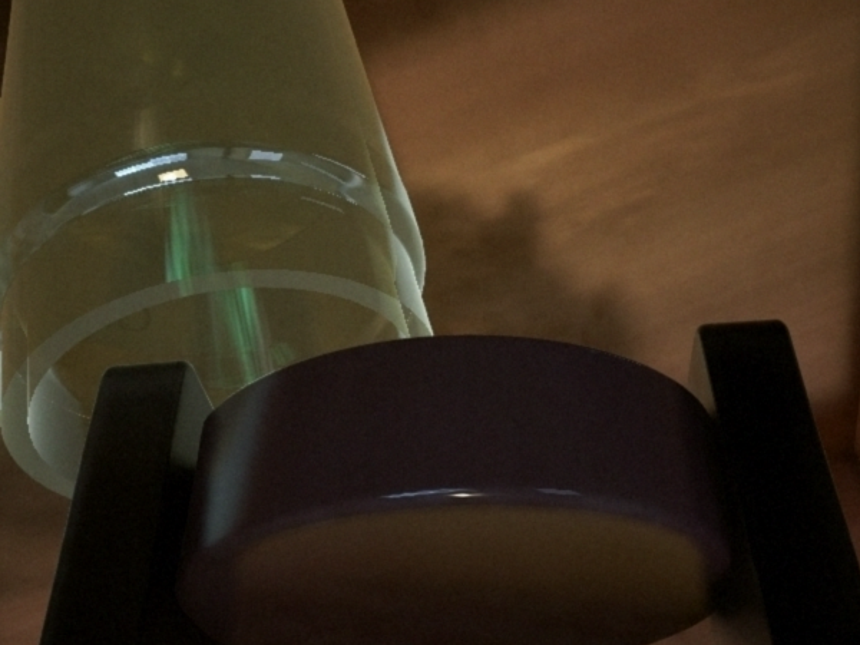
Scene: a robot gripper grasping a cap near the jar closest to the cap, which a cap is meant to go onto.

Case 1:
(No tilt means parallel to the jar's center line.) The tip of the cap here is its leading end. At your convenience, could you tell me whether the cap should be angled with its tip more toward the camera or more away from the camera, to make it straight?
Away

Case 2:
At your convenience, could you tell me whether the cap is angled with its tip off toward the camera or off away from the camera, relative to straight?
Toward

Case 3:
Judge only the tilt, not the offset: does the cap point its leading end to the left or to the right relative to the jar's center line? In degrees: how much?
12 degrees right

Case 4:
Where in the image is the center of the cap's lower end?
[454, 468]

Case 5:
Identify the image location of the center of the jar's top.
[234, 412]

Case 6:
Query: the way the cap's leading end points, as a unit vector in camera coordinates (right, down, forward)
[-0.04, -0.83, 0.56]

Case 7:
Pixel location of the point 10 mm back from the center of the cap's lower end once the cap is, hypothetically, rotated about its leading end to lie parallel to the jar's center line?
[485, 577]

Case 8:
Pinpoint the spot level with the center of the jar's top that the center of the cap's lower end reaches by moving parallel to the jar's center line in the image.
[425, 366]
